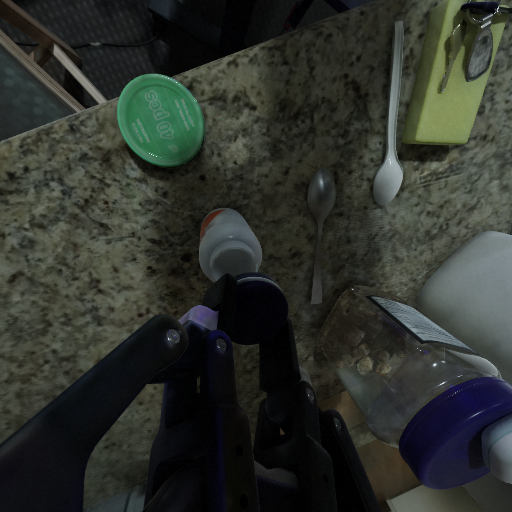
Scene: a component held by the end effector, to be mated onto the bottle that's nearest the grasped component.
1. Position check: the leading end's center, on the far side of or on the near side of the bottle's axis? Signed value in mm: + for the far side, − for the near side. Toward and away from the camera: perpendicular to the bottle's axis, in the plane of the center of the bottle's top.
6.4
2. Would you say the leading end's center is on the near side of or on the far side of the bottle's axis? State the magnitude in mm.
6.4 mm to the far side
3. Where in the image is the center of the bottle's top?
(234, 269)
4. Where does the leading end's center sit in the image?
(249, 302)
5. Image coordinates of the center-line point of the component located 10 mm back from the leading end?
(252, 312)
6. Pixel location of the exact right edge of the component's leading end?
(281, 292)
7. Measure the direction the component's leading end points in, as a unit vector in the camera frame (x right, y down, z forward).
[-0.20, -0.38, 0.91]
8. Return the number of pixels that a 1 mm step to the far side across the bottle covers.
1.3
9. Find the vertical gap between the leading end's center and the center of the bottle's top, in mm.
34.4
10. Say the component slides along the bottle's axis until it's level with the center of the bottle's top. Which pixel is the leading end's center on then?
(241, 275)
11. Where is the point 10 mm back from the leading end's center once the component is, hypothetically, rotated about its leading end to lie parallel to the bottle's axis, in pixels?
(252, 312)
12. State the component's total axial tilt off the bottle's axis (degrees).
0.2
